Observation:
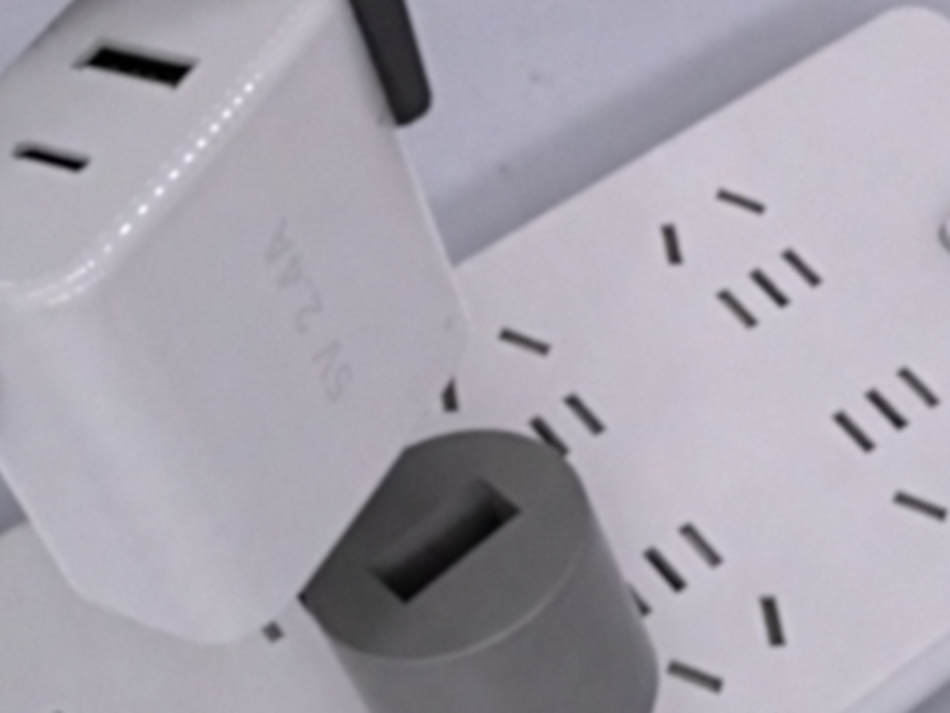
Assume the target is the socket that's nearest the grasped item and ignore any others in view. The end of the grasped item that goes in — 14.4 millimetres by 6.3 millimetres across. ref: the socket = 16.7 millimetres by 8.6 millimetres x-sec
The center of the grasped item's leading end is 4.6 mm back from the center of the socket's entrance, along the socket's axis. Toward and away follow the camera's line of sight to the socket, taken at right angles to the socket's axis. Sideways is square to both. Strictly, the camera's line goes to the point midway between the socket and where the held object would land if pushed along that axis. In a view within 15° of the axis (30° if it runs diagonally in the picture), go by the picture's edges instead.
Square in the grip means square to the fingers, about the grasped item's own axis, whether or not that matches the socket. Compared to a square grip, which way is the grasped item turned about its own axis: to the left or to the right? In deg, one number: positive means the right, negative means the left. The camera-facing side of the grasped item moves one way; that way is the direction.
+22
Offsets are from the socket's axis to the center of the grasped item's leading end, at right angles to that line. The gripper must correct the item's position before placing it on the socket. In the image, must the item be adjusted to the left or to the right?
To the right
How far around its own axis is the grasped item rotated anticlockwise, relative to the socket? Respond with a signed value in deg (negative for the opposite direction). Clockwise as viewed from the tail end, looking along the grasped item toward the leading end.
+21
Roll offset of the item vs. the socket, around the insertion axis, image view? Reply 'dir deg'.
ccw 21
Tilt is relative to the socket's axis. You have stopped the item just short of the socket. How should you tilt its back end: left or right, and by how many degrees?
Left, 2°
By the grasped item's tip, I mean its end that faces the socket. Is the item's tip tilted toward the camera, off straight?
No.
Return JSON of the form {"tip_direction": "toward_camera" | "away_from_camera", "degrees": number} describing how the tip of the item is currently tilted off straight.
{"tip_direction": "away_from_camera", "degrees": 4}
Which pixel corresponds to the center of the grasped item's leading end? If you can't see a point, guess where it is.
(321, 542)
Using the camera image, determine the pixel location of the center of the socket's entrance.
(443, 539)
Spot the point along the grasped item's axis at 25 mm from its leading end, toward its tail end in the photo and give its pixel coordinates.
(248, 394)
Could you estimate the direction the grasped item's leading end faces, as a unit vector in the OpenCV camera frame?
[0.25, 0.69, 0.68]
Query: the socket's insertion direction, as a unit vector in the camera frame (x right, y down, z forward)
[0.31, 0.72, 0.62]
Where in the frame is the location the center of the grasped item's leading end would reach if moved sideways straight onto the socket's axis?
(429, 511)
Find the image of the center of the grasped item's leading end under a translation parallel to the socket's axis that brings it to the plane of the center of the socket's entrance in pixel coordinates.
(336, 569)
